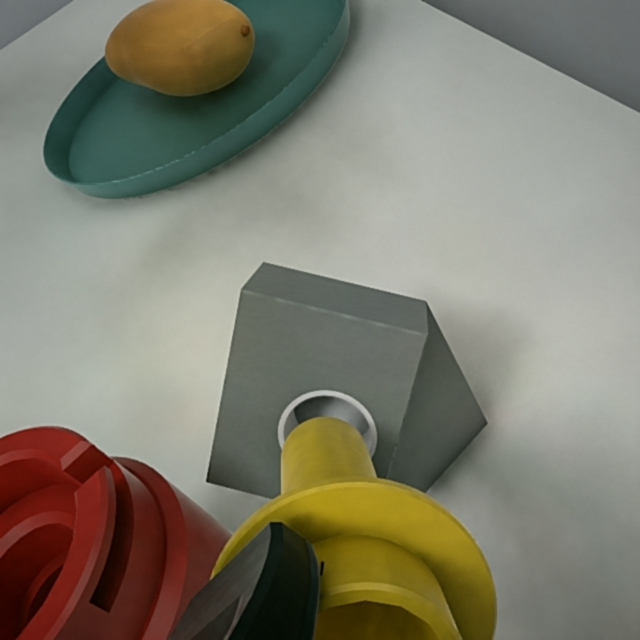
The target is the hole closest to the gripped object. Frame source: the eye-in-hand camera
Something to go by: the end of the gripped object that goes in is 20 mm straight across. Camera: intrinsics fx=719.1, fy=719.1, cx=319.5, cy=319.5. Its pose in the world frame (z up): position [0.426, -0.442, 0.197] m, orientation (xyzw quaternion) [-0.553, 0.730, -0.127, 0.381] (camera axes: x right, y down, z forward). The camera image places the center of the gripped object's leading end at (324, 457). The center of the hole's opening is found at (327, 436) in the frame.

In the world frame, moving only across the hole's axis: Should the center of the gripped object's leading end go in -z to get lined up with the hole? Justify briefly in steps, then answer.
Move right ≈ -0.5 mm, along [-0.29, -0.81, -0.51]
Move away from the camera ≈ -0.9 mm, along [-0.40, 0.59, -0.70]
z: -0.5 × -0.51 + -0.9 × -0.7 = 0.9 mm
Answer: no

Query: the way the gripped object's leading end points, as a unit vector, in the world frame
[0.81, 0.22, -0.54]

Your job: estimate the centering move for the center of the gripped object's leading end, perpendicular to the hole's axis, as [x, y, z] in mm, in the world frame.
[0.5, -0.1, 0.9]

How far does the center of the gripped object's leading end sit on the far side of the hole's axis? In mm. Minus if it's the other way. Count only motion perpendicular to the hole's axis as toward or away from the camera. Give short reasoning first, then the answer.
Leading end at (324, 457), hole at (327, 436)
Gap along the axis ≈ 8.6 mm
Pushed straight in, it lands at (328, 439)
Its miss has a component of 3.2 px away from the camera
Scale that way ≈ 3.68 px/mm
Offset = 3.2 / 3.68 = 0.9 mm
Answer: 0.9

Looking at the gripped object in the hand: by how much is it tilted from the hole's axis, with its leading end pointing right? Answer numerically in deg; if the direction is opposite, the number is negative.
-8

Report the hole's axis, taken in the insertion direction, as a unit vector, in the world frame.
[0.87, 0.00, -0.50]

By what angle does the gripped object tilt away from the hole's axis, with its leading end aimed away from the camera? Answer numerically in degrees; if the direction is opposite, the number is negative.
10

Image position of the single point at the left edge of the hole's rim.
(284, 425)

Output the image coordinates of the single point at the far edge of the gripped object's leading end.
(315, 497)

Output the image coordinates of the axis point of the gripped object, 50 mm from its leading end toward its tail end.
(343, 568)

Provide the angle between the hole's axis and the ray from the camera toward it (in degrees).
28°

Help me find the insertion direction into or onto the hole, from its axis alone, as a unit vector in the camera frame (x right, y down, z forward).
[0.12, -0.31, 0.94]

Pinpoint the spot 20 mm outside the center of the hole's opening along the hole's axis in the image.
(316, 479)

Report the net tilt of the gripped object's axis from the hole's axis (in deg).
13°
